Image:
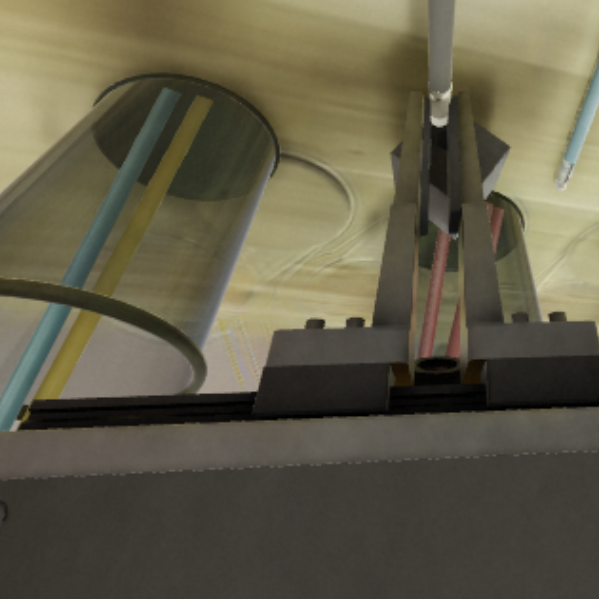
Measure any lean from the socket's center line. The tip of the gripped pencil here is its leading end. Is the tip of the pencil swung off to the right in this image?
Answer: Yes.
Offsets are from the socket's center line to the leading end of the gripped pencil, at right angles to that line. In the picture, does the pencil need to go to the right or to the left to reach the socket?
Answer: It needs to go to the right.
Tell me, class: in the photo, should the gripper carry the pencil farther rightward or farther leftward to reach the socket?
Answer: It should carry it farther rightward.
